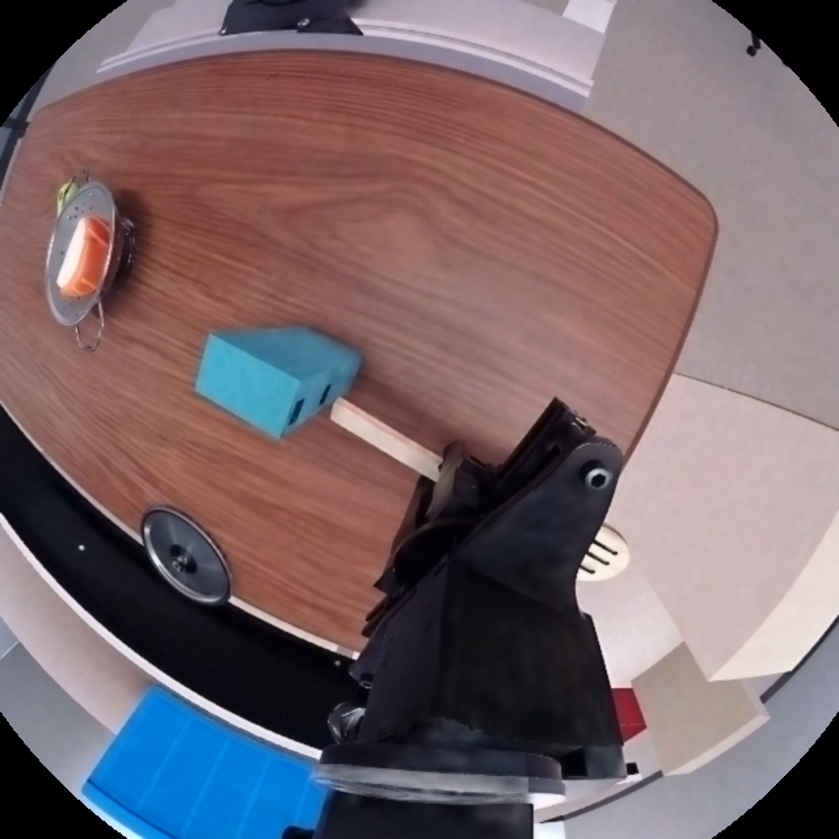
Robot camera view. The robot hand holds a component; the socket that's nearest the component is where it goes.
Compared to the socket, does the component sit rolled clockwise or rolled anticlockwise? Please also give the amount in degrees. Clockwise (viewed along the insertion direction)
Can't tell exactly from this view: somewhere between 7° clockwise and 23° anticlockwise. A closer look or another angle would help.

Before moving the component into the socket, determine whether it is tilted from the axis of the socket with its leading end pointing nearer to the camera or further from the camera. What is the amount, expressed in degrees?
Nearer, 1°

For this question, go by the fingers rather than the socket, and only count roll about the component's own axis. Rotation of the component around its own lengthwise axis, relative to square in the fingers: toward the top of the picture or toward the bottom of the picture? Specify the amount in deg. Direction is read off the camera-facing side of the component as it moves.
Unclear from this view: somewhere between 10° up and 20° down. I'd look again from closer, or from another side.

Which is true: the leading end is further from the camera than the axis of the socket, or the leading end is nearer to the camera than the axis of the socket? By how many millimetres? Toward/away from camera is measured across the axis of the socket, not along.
Hard to tell from this view: somewhere between 8 mm nearer and 2 mm further. A closer look or another angle would help.

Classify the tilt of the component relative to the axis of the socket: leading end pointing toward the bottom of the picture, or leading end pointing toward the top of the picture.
Up

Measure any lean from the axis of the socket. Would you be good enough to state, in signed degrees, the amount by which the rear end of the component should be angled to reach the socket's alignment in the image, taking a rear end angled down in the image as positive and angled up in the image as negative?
-4°

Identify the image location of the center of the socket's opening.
[325, 394]

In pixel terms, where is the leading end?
[333, 406]

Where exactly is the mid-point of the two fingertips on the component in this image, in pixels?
[460, 478]

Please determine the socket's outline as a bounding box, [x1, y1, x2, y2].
[318, 383, 331, 405]

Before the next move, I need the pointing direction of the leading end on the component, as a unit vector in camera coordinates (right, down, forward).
[-0.86, -0.51, -0.05]

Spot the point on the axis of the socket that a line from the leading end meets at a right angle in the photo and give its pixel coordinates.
[338, 401]

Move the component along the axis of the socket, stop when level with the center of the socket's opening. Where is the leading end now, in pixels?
[319, 399]
